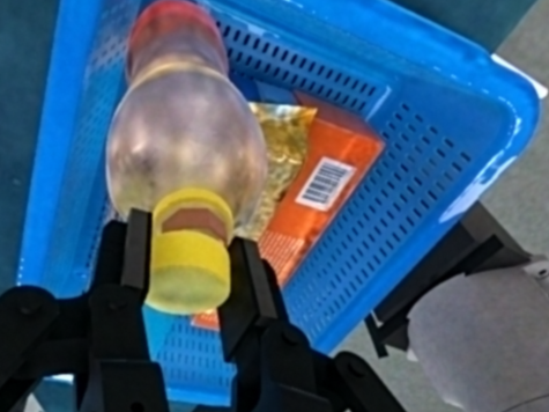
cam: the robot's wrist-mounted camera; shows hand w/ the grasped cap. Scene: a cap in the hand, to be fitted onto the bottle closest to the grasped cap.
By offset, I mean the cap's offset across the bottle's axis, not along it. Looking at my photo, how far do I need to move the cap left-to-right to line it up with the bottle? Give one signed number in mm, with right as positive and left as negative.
+3.6 mm

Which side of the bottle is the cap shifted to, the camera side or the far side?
The camera side, 3.7 mm.

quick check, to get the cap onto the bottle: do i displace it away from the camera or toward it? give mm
away from the camera, 3.7 mm

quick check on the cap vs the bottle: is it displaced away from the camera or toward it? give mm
toward the camera, 3.7 mm

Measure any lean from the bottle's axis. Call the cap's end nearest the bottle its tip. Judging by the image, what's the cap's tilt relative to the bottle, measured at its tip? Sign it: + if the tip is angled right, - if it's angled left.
5°

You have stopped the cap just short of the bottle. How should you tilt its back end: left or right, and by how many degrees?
Right, 5°

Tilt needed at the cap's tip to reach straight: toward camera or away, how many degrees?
Away, 13°

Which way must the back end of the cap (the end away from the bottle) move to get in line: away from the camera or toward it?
Toward it
